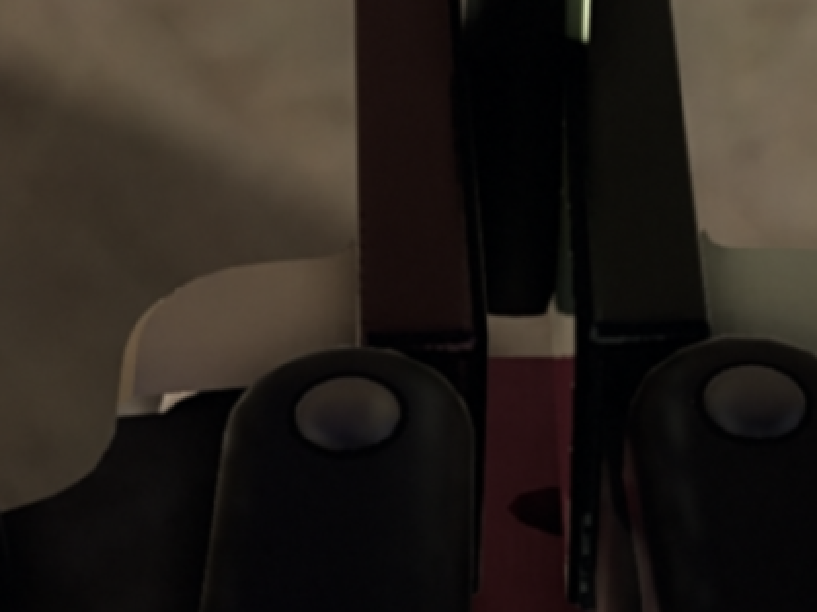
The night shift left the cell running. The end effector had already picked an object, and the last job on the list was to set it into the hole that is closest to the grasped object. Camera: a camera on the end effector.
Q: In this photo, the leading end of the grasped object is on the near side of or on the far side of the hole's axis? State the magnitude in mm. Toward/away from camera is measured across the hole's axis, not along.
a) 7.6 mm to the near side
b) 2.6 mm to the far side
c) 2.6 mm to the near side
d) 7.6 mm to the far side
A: c
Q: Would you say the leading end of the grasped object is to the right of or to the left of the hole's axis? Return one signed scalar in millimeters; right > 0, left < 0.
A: -6.2
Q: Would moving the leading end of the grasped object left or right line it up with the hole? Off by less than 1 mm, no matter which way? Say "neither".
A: right
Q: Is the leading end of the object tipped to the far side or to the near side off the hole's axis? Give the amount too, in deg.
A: far side, 6°
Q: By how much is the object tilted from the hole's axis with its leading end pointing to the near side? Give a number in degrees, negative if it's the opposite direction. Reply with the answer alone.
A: -6
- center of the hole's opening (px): (595, 513)
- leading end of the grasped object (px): (512, 311)
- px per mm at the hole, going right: 14.5
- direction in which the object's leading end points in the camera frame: [-0.05, 0.82, 0.57]
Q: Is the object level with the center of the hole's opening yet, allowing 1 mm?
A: no
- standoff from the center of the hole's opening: 18.1 mm
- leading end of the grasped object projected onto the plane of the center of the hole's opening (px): (502, 533)
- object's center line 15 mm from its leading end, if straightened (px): (521, 106)
